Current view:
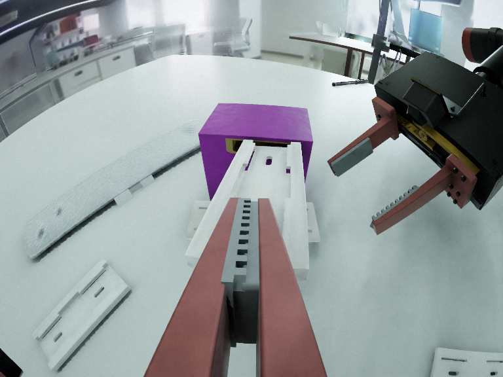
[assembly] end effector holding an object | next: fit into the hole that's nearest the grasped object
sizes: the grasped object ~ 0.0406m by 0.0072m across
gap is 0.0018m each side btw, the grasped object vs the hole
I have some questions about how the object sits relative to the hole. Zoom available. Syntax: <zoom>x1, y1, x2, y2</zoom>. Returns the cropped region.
<zoom>200, 100, 360, 260</zoom>
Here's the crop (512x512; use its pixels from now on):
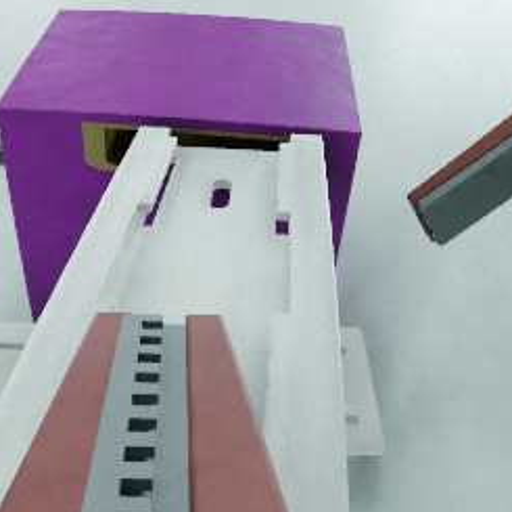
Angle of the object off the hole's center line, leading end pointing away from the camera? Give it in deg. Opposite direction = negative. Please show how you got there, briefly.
Leading end at (230, 143)
50 mm back along its center line: (206, 256)
If it were straight, that would be at (210, 302)
The difference has a component of 41.1 px toward the camera
At about 4.38 px/mm, that's 41.1 / 4.38 = 9.4 mm
Its rear end leans asin(9.4 / 50) = 11° that way, so its leading end points away from the camera
Final answer: 11
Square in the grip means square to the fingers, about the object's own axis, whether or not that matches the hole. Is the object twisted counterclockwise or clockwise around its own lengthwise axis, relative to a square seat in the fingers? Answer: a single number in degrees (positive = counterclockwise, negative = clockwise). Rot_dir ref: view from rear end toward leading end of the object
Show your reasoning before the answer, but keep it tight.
Across its leading end, its midline runs from (140, 139) to (320, 148)
Square in the fingers, that would run from (140, 137) to (320, 151)
So it's rolled about 2° counterclockwise
Final answer: 2
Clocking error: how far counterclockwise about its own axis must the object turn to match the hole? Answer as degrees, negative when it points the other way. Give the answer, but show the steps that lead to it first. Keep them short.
Across its leading end, its midline runs from (140, 139) to (320, 148)
Matched to the hole, that would run from (140, 135) to (320, 152)
So it's rolled about 3° counterclockwise
Final answer: -3
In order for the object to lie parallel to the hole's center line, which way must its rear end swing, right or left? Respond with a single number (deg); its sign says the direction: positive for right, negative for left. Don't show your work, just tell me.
2
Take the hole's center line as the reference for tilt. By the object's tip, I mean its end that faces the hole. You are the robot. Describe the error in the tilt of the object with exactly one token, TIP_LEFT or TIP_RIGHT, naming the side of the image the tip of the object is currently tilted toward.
TIP_RIGHT
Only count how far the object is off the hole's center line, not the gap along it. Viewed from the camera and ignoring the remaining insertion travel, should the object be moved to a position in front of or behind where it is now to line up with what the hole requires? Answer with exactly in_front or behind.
behind
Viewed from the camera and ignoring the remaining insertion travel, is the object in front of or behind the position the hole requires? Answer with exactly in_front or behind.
in_front
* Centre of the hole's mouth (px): (198, 154)
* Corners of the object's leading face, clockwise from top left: (140, 126), (321, 135), (319, 162), (141, 152)
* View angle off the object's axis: 22 degrees
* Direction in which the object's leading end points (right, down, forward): [0.16, -0.53, 0.83]
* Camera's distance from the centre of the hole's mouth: 16.7 cm
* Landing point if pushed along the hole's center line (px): (230, 136)
